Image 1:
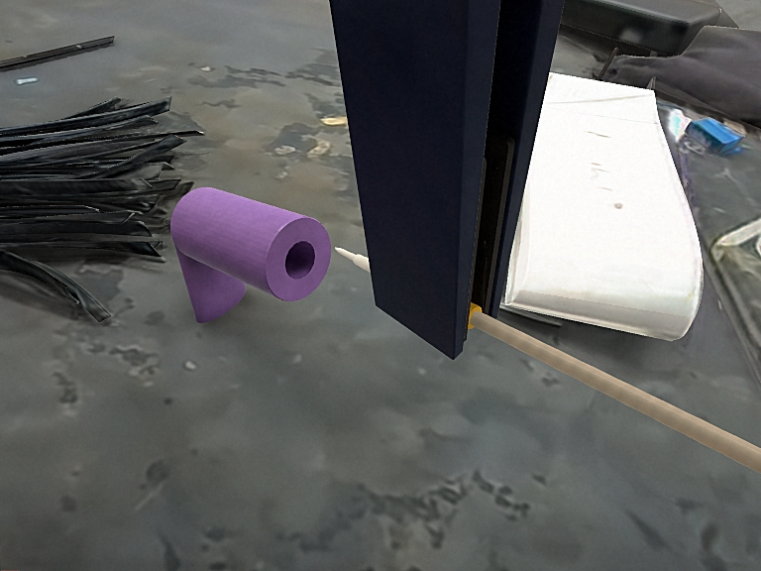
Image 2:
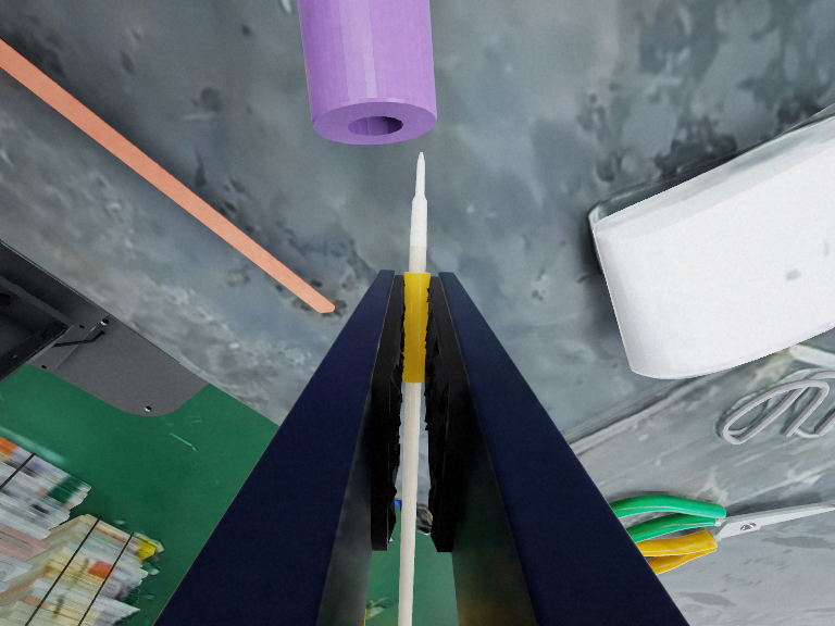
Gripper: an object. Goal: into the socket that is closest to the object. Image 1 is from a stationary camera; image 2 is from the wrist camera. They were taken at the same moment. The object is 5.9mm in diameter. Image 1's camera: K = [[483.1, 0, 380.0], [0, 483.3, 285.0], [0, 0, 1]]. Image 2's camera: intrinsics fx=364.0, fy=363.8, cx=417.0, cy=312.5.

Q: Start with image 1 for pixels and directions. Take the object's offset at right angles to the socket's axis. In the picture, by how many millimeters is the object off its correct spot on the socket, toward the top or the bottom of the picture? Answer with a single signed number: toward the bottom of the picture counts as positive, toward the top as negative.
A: -7.0 mm

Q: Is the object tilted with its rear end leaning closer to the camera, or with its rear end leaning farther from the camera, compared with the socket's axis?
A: closer

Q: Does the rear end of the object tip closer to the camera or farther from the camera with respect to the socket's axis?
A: closer

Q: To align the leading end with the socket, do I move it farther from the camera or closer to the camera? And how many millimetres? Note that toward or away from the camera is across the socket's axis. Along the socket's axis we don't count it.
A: 6.2 mm closer
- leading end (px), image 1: (335, 248)
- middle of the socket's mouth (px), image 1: (300, 260)
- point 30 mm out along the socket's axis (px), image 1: (376, 289)
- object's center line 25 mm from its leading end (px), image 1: (393, 277)
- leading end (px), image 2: (421, 152)
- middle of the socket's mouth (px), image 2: (375, 126)
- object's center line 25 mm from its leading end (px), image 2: (417, 268)
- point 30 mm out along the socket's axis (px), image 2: (388, 266)
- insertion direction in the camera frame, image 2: [-0.08, -0.98, -0.17]
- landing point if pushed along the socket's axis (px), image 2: (419, 123)
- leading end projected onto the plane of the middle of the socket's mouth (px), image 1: (321, 243)
